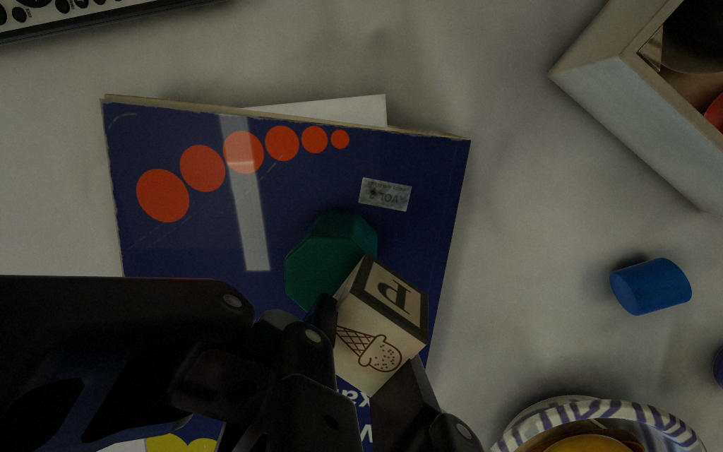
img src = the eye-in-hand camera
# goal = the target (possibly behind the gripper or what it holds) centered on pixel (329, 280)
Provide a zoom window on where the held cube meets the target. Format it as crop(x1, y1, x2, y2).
crop(250, 140, 520, 410)
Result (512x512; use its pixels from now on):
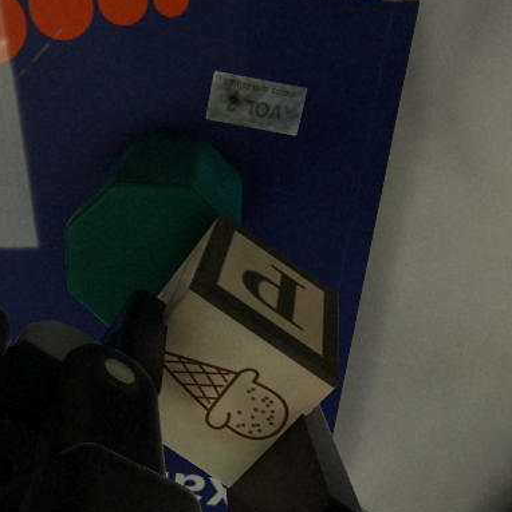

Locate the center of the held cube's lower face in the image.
(237, 304)

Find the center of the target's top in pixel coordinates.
(151, 265)

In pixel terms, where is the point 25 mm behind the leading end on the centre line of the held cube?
(217, 380)

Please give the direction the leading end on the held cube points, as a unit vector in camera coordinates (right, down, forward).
[0.18, -0.33, 0.93]

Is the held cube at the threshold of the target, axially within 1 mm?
no

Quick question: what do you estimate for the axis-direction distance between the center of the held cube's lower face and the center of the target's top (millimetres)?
7.8 mm

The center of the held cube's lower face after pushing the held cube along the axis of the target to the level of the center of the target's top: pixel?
(238, 286)

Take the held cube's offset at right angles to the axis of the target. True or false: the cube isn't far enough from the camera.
False

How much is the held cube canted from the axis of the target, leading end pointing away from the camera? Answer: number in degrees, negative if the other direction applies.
-3

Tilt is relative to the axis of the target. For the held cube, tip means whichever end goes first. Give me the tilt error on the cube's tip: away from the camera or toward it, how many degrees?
Toward the camera, 3°

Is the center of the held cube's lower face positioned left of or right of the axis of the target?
right

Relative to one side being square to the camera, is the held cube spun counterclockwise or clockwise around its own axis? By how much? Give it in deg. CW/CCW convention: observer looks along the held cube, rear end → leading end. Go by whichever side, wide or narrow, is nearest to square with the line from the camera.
clockwise, 22 deg

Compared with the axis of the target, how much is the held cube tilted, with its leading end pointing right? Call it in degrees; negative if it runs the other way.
+6

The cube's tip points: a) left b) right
b
